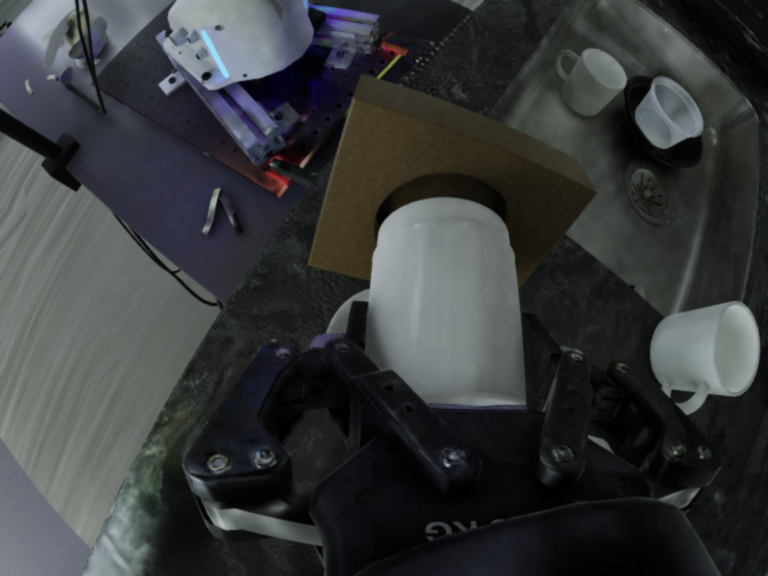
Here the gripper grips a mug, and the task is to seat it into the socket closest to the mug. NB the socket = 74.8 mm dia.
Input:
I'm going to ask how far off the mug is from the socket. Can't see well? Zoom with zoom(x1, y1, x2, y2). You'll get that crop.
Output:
zoom(160, 20, 580, 440)
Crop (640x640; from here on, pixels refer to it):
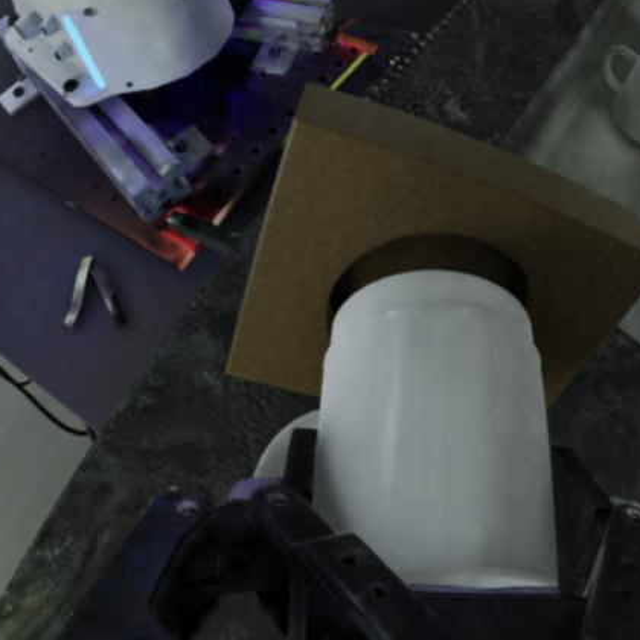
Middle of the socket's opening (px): (432, 323)
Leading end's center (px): (431, 333)
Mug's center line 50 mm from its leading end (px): (432, 474)
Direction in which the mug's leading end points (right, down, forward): [0.07, -0.88, 0.47]
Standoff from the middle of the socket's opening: 10.2 mm
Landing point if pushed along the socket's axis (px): (430, 314)
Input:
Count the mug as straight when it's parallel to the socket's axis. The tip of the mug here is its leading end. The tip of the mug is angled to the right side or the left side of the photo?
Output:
It is angled to the right side.
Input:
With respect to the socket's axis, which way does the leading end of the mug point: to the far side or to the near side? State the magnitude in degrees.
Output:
Near side, 12 degrees
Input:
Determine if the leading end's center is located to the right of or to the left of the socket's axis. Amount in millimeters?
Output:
Left, 0.5 mm
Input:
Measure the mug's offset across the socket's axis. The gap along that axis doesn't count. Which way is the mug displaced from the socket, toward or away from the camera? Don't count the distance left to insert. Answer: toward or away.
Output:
toward
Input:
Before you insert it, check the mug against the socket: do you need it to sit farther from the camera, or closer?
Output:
Farther
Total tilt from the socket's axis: 13 degrees
